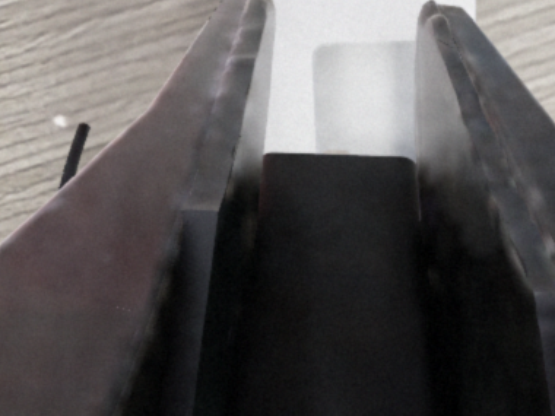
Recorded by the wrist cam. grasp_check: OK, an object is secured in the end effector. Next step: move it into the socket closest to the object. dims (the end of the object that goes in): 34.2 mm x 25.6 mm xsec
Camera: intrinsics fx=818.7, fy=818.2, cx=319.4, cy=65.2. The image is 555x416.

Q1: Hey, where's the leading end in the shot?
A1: (335, 181)

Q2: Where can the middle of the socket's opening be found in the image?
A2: (380, 124)

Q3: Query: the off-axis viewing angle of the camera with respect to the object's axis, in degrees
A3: 36°

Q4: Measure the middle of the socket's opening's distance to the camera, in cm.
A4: 18.6 cm

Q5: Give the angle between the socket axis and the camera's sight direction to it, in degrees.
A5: 18°

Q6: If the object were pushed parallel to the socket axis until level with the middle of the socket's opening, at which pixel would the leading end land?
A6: (337, 122)

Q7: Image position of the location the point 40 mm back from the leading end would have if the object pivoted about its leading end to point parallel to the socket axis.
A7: (333, 292)

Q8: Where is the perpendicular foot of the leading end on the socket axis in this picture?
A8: (388, 183)

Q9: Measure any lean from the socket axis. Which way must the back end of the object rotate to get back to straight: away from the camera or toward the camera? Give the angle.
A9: Toward the camera, 14°

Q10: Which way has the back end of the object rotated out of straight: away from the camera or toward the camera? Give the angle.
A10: Away from the camera, 14°

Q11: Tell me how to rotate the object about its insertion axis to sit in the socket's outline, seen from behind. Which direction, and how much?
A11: Counterclockwise, 4 degrees

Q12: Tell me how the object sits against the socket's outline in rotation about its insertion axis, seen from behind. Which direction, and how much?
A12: Clockwise, 4 degrees

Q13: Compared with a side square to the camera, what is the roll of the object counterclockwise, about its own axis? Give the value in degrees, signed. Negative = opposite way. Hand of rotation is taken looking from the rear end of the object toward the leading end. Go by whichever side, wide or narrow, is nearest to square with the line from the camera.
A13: 0

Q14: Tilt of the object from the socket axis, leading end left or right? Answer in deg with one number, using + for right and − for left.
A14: 1

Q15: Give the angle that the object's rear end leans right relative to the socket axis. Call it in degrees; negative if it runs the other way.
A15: -1

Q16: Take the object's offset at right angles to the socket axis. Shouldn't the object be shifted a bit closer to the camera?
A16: No

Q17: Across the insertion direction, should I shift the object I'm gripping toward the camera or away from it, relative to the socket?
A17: I should shift it away from the camera.

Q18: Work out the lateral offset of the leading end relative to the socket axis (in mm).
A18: 9.7 mm
